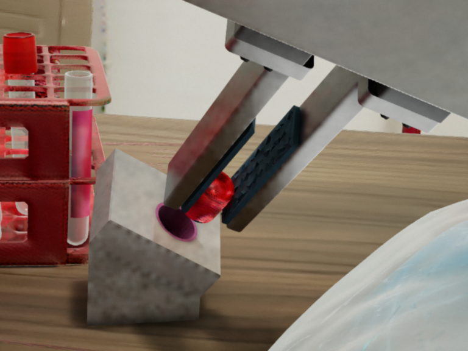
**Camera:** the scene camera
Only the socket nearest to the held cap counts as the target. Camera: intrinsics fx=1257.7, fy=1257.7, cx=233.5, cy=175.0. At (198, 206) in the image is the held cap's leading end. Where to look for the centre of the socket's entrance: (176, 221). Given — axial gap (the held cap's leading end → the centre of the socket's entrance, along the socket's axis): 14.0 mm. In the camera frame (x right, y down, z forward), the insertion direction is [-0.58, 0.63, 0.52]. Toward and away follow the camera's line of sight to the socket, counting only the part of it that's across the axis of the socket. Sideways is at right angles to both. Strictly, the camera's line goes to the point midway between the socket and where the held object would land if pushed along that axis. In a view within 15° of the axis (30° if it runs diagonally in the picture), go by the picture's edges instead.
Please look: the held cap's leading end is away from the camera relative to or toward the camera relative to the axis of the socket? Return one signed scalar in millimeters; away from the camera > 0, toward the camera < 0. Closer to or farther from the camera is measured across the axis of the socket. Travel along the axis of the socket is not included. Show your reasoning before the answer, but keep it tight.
Leading end at (198, 206), socket at (176, 221)
Gap along the axis ≈ 14.0 mm
Pushed straight in, it lands at (177, 229)
Its miss has a component of 5.4 px toward the camera
Scale that way ≈ 1.52 px/mm
Offset = 5.4 / 1.52 = 3.6 mm
So: -3.6
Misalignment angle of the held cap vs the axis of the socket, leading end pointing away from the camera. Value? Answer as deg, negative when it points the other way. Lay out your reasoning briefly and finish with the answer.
Leading end at (198, 206)
10 mm back along its center line: (210, 193)
If it were straight, that would be at (214, 189)
The difference has a component of 4.5 px toward the camera
At about 1.48 px/mm, that's 4.5 / 1.48 = 3.0 mm
Its rear end leans asin(3.0 / 10) = 17° that way, so its leading end points away from the camera
So: 17
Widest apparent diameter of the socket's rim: 44 px
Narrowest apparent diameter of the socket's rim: 25 px
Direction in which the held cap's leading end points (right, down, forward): [-0.45, 0.48, 0.75]
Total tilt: 18 degrees
